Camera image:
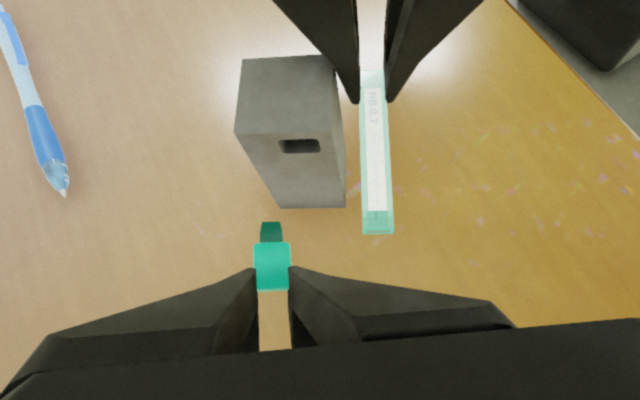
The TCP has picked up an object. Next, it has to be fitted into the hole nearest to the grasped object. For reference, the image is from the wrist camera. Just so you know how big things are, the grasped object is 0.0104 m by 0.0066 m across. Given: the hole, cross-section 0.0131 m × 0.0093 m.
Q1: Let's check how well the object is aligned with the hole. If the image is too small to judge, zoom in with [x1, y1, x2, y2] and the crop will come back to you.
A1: [120, 100, 370, 350]
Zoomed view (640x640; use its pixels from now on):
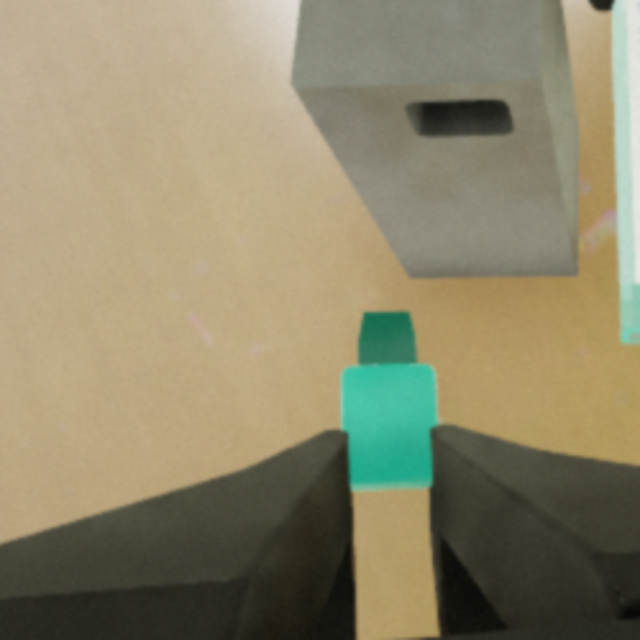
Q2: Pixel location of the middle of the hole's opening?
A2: (460, 119)
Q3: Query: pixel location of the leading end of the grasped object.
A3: (386, 314)
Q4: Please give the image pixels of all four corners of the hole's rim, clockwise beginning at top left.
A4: (401, 102), (506, 99), (515, 134), (417, 137)
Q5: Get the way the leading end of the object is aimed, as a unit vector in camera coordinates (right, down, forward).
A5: [-0.07, -0.93, 0.37]
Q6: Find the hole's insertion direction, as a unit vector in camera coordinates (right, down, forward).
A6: [0.03, -0.93, 0.36]
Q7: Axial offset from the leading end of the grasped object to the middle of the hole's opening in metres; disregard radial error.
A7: 0.0273 m
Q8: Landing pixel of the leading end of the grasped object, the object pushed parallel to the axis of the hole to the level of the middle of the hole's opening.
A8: (402, 104)
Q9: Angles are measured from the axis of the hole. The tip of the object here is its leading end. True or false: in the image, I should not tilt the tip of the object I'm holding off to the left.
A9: True
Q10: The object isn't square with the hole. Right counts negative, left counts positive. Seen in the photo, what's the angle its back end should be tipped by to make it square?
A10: 5.6°
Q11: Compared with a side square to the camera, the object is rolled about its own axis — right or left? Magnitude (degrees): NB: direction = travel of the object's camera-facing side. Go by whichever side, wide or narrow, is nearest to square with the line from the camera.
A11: right, 0.6 degrees
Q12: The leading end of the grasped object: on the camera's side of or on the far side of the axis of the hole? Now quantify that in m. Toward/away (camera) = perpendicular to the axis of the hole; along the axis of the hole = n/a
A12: camera's side, 0.0026 m
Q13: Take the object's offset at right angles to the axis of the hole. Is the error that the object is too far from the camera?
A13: No
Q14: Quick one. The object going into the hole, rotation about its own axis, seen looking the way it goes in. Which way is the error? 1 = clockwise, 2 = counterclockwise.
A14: 1
